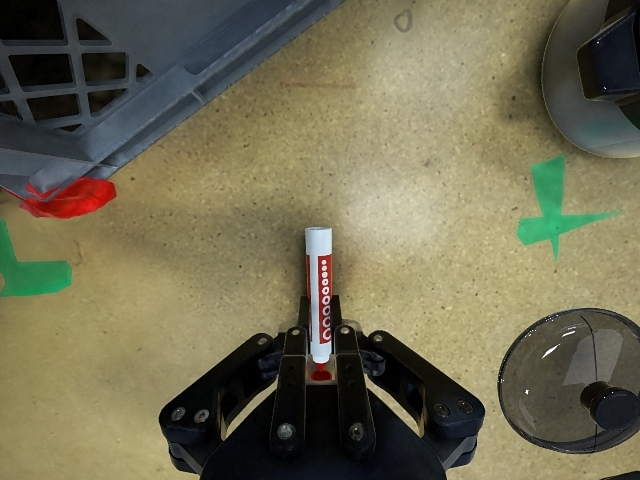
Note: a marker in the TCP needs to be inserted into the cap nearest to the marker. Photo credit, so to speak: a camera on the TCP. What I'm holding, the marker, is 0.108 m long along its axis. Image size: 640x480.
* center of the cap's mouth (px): [321, 376]
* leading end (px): [321, 370]
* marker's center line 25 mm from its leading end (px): [320, 339]
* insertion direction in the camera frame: [0.03, 0.99, 0.15]
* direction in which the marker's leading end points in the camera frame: [0.02, 0.99, 0.16]
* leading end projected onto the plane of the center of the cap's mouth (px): [321, 377]

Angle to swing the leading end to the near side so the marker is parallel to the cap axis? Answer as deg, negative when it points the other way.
0

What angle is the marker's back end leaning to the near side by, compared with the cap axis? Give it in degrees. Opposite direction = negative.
0

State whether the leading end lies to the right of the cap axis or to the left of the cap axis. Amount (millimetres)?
0 mm
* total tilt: 1°
